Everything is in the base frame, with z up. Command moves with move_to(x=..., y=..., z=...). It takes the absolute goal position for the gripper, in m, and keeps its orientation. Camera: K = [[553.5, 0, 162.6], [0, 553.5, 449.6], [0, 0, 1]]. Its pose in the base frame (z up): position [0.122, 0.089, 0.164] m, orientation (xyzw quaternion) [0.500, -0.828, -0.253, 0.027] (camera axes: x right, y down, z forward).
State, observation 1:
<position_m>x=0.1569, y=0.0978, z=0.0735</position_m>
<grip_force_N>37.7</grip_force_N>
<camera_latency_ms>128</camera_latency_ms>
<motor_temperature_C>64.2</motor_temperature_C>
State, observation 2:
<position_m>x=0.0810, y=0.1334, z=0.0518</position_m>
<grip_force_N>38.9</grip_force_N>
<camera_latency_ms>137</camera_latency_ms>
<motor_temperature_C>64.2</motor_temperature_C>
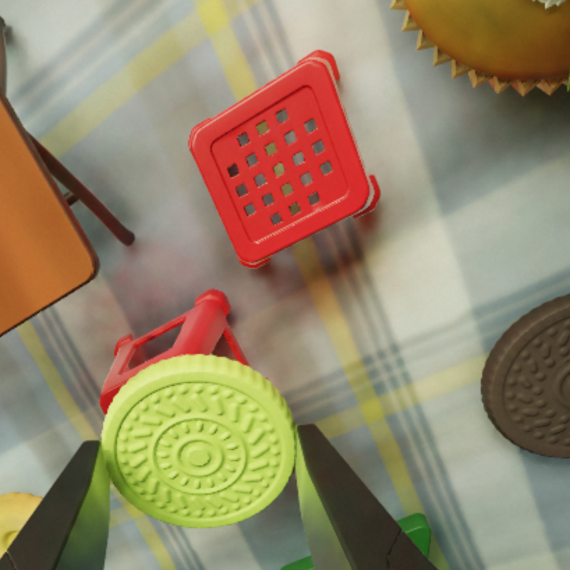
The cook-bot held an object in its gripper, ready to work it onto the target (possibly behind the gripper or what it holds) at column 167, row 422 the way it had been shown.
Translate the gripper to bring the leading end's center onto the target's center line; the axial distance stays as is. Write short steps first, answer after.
Now at x=0.0810, y=0.1334, z=0.0518
Move by x=0.0047, y=0.0076, z=0.0000
x: 0.0810 + 0.0047 = 0.0857
y: 0.1334 + 0.0076 = 0.1410
z: 0.0518 + 0.0000 = 0.0518
Final answer: move_to(x=0.0857, y=0.1410, z=0.0518)
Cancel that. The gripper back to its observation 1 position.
move_to(x=0.1569, y=0.0978, z=0.0735)
